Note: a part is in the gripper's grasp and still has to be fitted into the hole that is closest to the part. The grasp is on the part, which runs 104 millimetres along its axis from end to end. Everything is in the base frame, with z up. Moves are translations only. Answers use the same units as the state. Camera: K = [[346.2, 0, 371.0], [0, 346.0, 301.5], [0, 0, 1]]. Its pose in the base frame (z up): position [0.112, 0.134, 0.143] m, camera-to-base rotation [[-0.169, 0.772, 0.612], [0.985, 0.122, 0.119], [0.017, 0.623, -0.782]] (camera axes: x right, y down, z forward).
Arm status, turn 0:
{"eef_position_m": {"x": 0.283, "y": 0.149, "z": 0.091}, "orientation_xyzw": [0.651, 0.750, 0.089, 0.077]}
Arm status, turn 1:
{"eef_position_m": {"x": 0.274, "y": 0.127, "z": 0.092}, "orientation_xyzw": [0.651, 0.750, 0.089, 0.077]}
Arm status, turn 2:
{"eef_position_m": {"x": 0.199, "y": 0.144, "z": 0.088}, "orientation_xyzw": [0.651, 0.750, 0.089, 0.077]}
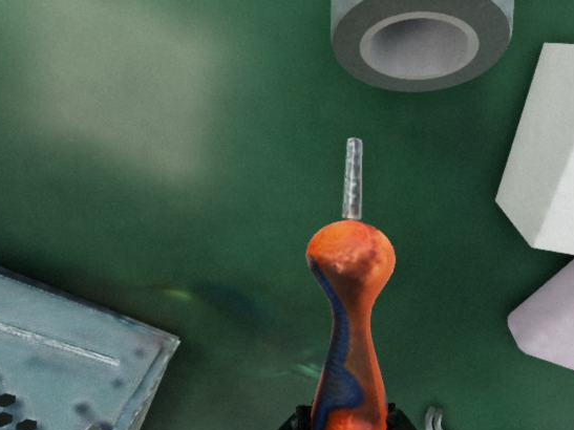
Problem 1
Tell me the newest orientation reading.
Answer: [0.651, 0.750, 0.089, 0.077]

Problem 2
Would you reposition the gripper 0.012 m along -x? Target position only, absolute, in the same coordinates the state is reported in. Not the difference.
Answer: {"x": 0.187, "y": 0.144, "z": 0.088}
